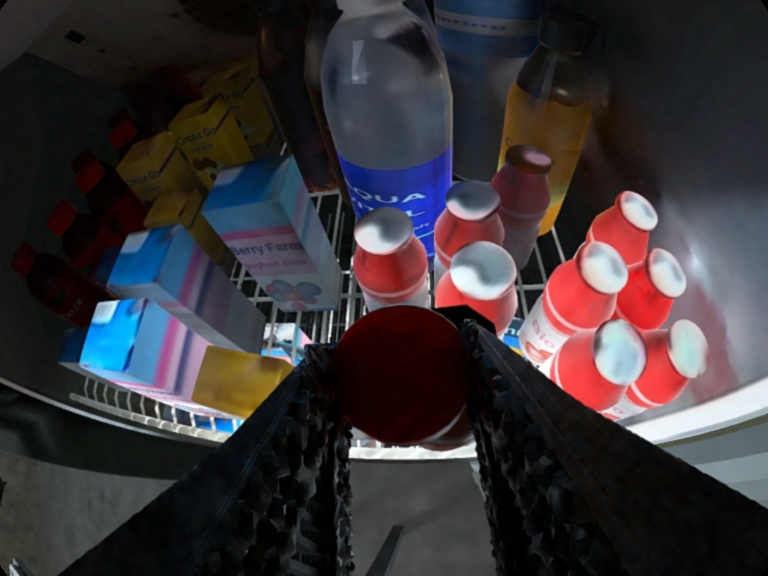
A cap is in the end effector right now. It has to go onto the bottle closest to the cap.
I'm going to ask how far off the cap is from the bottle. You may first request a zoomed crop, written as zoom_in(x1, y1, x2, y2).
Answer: zoom_in(280, 250, 560, 530)
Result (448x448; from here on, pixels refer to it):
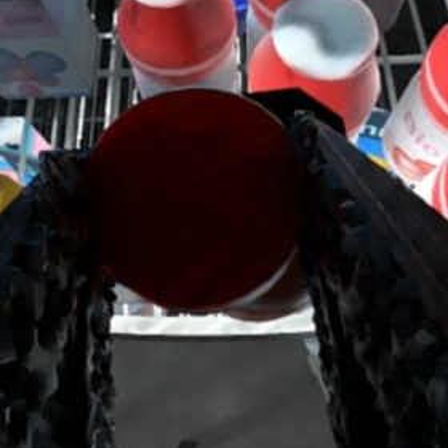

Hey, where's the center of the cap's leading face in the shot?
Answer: x=200, y=213

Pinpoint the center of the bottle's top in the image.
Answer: x=279, y=151

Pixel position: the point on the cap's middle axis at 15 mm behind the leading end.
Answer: x=192, y=193

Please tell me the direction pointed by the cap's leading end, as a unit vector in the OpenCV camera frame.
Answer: [0.13, 0.45, 0.89]

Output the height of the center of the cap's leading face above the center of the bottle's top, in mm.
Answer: 4 mm

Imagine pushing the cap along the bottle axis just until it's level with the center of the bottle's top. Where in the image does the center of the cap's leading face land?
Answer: x=202, y=218

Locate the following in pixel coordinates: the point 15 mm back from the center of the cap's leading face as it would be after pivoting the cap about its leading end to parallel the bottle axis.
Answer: x=192, y=186

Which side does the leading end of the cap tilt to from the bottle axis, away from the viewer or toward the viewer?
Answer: Away

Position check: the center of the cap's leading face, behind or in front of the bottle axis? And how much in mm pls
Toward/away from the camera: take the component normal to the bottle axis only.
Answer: In front, 12 mm

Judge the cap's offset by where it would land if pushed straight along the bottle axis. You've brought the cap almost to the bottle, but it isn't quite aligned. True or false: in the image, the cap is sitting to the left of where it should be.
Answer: True

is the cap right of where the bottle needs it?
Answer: no
